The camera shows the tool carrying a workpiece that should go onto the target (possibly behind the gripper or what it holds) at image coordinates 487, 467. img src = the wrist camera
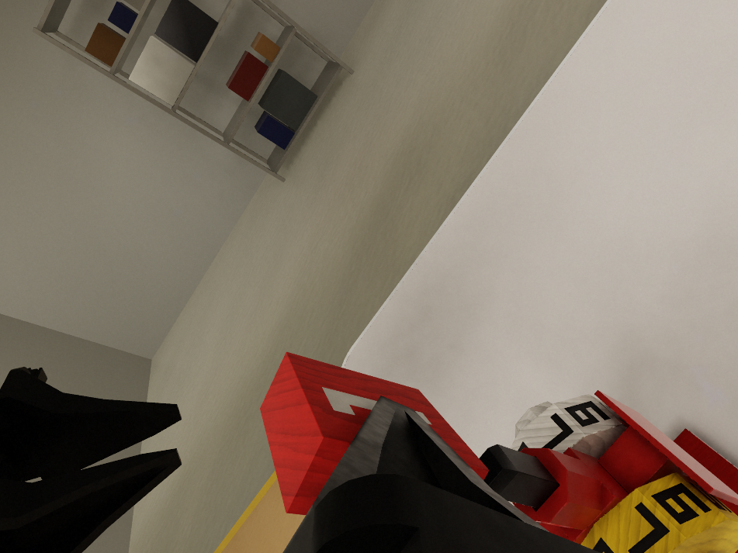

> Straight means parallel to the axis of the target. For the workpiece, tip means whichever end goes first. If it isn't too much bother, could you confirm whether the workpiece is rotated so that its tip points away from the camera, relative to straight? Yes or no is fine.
No

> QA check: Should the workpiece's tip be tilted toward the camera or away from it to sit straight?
The tip should be tilted 7° away from the camera.

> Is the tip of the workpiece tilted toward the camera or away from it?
toward

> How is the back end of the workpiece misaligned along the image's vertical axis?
Tilted down

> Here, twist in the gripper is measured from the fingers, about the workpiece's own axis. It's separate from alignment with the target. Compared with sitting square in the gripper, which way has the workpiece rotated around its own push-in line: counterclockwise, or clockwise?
It has rotated counterclockwise, by 10 degrees.

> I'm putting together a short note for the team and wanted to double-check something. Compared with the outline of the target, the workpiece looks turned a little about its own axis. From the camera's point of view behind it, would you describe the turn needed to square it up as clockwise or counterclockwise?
Clockwise

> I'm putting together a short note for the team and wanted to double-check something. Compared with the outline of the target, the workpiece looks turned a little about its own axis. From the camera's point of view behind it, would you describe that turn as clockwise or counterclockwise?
Counterclockwise

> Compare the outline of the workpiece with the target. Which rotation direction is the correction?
Clockwise
